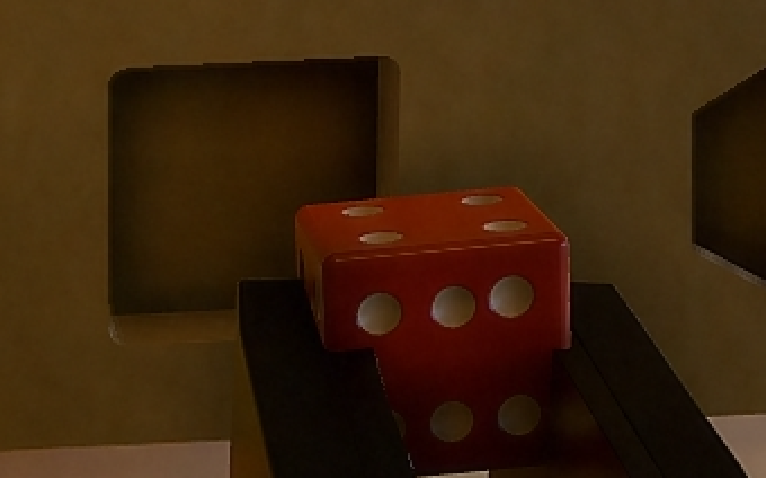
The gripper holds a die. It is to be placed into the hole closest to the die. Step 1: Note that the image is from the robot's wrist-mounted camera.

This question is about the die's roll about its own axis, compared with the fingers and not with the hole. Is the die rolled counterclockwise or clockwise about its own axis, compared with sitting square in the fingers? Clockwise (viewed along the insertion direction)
Counterclockwise
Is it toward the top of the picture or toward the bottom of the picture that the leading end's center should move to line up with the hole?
Up
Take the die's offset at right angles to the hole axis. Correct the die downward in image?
No
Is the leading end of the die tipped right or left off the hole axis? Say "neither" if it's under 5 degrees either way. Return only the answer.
neither
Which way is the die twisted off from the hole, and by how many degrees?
Counterclockwise, 3°
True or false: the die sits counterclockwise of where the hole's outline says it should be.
True.
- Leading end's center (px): [409, 301]
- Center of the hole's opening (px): [253, 202]
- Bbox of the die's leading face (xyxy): [287, 183, 529, 419]
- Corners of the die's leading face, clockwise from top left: [287, 204], [519, 183], [529, 397], [301, 419]
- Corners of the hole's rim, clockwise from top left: [101, 68], [399, 55], [402, 332], [110, 346]
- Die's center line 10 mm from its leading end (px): [441, 340]
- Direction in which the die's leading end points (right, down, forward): [-0.05, -0.19, 0.98]
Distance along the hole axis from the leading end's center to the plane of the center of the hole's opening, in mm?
Unclear from nearly end-on: about 6 to 26 mm. A look from the side would help.
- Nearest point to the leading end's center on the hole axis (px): [287, 257]
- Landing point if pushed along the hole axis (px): [365, 243]
